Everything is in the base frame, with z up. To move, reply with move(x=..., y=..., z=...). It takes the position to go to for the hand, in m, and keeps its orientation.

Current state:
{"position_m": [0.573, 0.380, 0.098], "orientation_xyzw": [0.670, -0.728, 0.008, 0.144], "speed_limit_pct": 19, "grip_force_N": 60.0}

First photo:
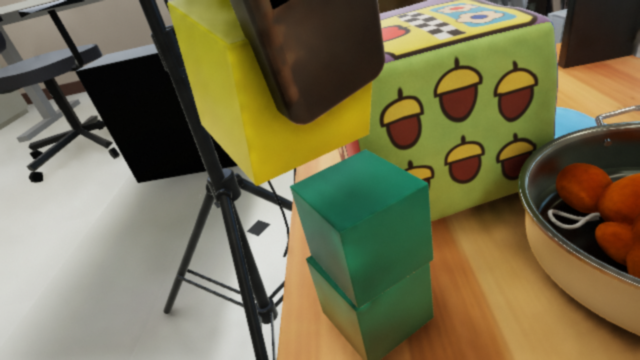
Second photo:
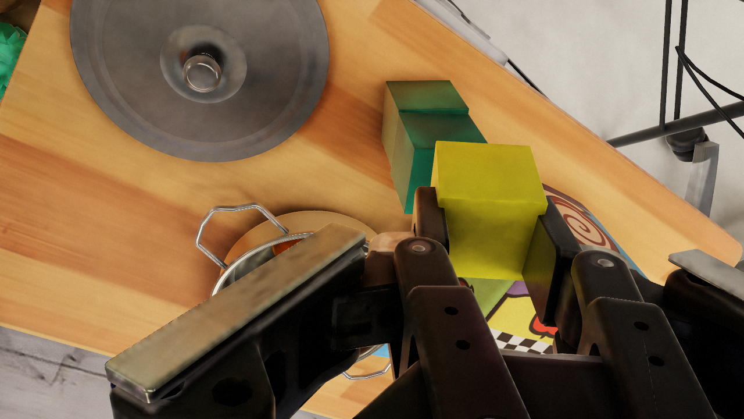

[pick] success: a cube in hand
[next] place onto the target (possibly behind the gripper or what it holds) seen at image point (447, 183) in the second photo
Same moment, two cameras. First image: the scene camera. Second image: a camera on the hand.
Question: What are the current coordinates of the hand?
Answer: [0.573, 0.380, 0.098]
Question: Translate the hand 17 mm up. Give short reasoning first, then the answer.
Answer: Now at [0.573, 0.380, 0.098]
Move by [0.000, 0.000, 0.017]
x: 0.573 + 0.000 = 0.573
y: 0.380 + 0.000 = 0.380
z: 0.098 + 0.017 = 0.115
So: move(x=0.573, y=0.380, z=0.115)
